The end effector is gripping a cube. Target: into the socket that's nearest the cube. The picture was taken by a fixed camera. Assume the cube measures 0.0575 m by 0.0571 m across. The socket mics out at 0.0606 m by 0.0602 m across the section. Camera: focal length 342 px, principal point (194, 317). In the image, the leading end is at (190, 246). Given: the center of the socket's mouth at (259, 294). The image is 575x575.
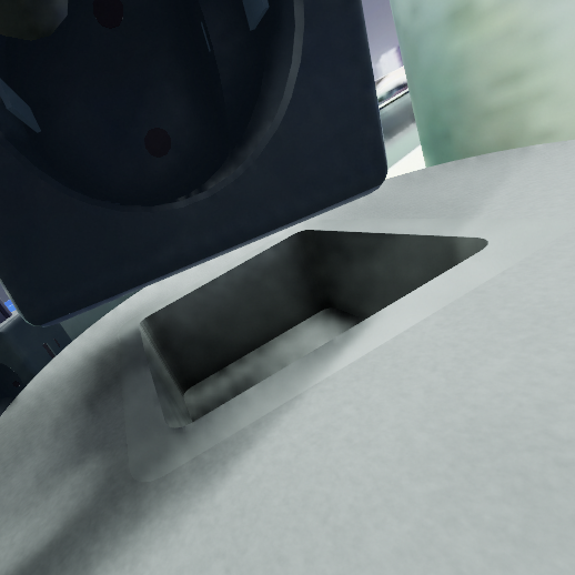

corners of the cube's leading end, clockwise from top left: (89, 273), (261, 202), (390, 193), (38, 339)
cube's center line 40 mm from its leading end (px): (109, 35)
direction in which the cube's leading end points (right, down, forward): [0.35, 0.87, 0.33]

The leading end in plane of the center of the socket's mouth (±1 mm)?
no
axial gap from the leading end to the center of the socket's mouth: 1.7 cm
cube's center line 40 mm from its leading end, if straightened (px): (89, 44)
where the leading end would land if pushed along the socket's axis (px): (223, 313)

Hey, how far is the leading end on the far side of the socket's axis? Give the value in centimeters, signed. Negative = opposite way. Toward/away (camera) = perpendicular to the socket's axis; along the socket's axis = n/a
-0.1

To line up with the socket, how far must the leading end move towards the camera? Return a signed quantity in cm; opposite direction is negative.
-0.1

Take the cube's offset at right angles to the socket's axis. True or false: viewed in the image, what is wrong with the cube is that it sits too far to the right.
False

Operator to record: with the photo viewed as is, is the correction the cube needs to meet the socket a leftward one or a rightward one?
Rightward

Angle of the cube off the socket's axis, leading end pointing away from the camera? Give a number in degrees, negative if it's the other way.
-1

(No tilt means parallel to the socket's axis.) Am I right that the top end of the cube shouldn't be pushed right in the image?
Yes

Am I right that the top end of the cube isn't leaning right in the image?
No

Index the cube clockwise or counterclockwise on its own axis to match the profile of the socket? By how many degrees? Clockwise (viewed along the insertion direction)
counterclockwise, 4°

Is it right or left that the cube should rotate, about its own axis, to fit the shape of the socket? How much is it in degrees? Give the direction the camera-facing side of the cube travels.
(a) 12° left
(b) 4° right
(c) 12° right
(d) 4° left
b
